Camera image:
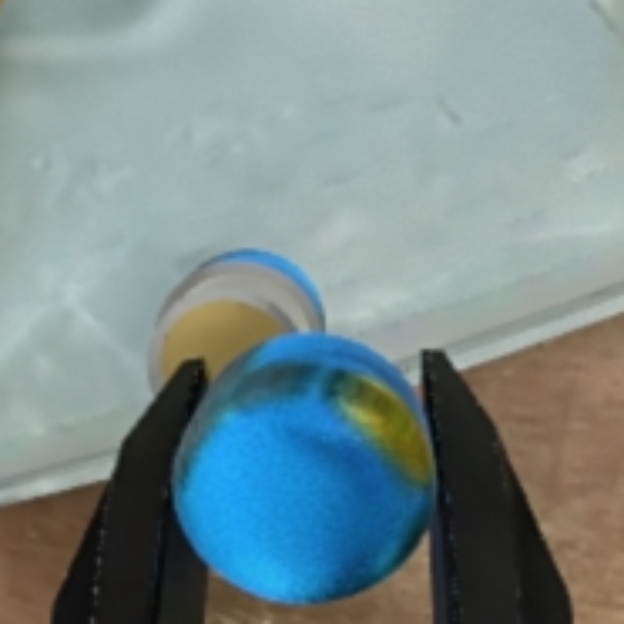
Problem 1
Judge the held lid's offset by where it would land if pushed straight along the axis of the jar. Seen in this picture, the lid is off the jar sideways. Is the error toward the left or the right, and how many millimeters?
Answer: Toward the right, 15 mm
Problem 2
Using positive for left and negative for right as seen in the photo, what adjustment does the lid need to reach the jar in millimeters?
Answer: +15 mm
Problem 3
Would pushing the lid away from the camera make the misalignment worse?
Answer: Yes
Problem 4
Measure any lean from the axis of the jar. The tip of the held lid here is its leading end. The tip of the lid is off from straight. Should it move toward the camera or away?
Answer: away
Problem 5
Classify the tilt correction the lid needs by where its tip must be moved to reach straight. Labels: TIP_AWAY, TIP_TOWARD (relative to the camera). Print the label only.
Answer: TIP_AWAY
